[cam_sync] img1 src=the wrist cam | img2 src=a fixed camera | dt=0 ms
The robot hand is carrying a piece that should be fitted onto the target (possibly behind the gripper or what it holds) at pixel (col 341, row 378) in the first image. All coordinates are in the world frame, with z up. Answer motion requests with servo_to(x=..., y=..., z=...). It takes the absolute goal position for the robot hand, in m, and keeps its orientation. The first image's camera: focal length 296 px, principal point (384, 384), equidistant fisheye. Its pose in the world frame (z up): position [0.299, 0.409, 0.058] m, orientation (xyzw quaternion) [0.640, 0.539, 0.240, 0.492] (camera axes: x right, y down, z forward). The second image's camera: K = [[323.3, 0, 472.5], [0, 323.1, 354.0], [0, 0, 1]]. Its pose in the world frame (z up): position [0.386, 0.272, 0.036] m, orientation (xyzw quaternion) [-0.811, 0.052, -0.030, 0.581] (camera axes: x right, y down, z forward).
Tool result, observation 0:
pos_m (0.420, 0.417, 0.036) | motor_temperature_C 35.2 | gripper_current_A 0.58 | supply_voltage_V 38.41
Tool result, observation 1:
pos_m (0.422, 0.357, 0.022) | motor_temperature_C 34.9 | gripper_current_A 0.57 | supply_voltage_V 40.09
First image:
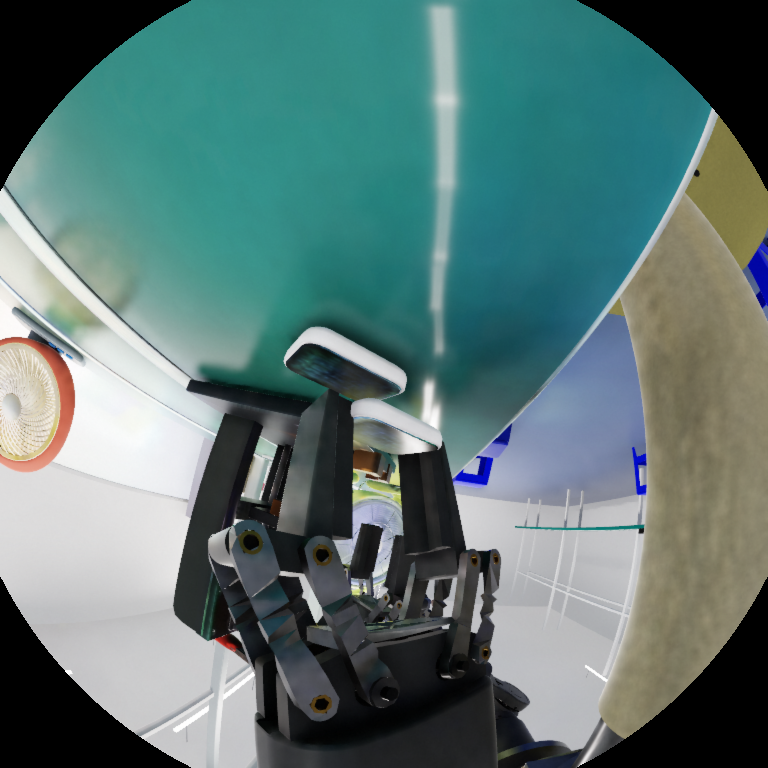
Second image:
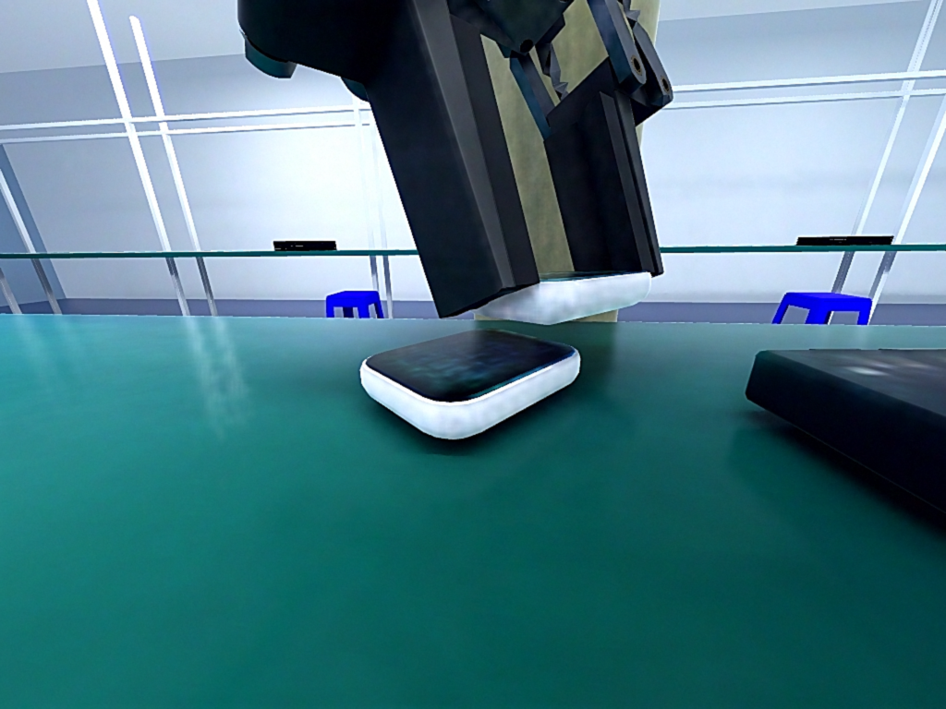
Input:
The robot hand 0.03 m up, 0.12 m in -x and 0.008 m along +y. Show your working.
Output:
Now at (0.422, 0.357, 0.022)
Move by (-0.120, 0.008, 0.030)
x: 0.422 - 0.120 = 0.302
y: 0.357 + 0.008 = 0.365
z: 0.022 + 0.030 = 0.052
Answer: servo_to(x=0.302, y=0.365, z=0.052)
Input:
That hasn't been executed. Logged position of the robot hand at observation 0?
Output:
(0.420, 0.417, 0.036)
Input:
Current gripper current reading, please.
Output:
0.57 A
